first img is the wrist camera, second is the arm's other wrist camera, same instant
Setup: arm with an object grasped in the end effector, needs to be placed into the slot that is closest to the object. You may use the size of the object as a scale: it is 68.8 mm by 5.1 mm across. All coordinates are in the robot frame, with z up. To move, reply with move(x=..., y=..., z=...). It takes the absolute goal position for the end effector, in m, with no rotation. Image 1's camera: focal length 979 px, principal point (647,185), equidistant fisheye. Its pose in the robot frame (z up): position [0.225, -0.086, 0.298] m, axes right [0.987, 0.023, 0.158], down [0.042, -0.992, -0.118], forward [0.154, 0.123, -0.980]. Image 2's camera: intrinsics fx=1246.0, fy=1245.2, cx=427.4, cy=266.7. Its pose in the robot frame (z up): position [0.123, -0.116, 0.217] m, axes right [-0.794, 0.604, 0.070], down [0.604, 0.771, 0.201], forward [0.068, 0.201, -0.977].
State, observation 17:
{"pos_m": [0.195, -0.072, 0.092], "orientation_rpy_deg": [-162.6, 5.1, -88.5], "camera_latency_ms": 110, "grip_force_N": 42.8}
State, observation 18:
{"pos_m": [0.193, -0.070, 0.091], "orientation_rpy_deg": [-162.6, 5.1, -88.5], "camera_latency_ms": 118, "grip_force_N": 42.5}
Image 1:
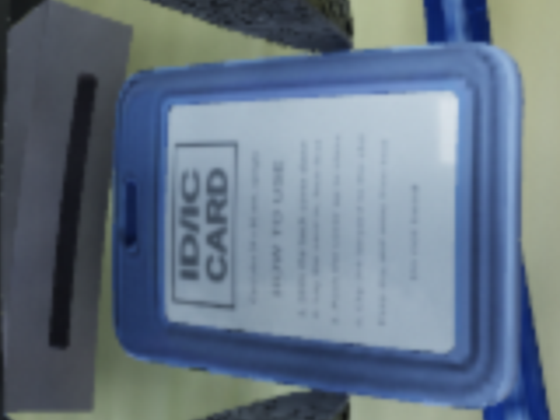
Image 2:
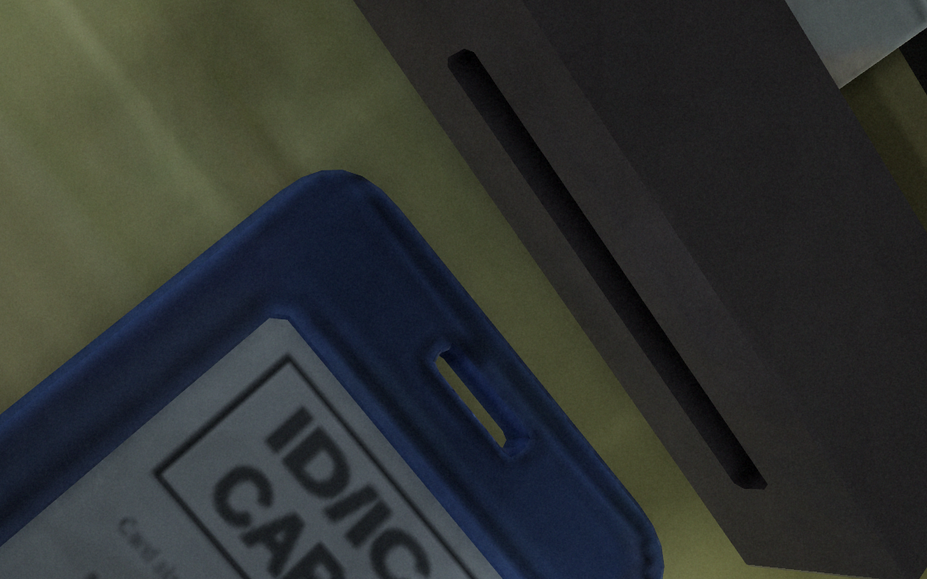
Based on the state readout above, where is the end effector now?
[0.193, -0.070, 0.091]
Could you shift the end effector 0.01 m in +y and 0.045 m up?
move(x=0.193, y=-0.060, z=0.136)
